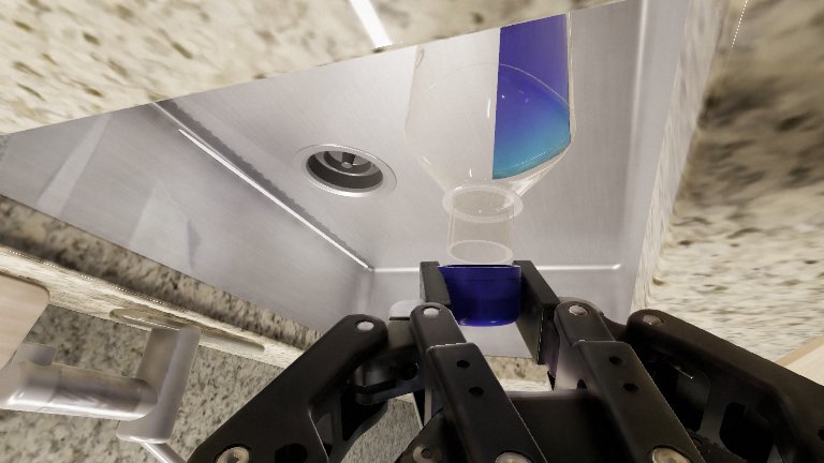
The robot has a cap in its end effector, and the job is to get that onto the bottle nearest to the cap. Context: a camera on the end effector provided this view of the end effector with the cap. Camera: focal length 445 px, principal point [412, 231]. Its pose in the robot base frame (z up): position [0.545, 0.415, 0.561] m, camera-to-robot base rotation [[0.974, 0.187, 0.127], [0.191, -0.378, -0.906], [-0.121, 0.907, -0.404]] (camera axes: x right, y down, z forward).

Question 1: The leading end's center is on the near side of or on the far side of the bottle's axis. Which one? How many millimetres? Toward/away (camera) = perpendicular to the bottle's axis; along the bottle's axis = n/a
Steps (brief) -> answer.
Leading end at [478, 265], bottle at [478, 253]
Gap along the axis ≈ 7.8 mm
Pushed straight on, it lands at [479, 245]
Its miss has a component of 7.1 px to the near side
Scale that way ≈ 1.01 px/mm
Offset = 7.1 / 1.01 = 7.0 mm
=> near side, 7.0 mm

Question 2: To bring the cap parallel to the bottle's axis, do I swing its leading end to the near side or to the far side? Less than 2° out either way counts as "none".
far side

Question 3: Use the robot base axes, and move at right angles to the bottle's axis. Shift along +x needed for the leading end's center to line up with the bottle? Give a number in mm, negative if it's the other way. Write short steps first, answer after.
Move right ≈ -0.1 mm, along [0.95, 0.30, 0.00]
Move to the far side ≈ 7.1 mm, along [0.30, -0.95, 0.00]
x: -0.1 × 0.95 + 7.1 × 0.3 = 2.0 mm
=> 2.0

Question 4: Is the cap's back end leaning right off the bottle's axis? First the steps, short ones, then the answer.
Leading end at [478, 265]
10 mm back along its center line: [478, 293]
If it were straight, that would be at [476, 292]
The difference has a component of 2.1 px right
At about 2.84 px/mm, that's 2.1 / 2.84 = 0.7 mm
Its back end leans asin(0.7 / 10) = 4° that way, so its leading end points left
=> yes

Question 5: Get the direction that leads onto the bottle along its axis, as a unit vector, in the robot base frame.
[0.00, 0.00, -1.00]

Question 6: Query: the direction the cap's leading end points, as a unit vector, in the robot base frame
[-0.19, 0.34, -0.92]

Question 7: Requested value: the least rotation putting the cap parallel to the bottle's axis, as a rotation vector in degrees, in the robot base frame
[-20, -11, 0]
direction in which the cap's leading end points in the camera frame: [-0.01, -1.00, 0.04]
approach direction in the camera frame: [0.12, -0.91, 0.40]
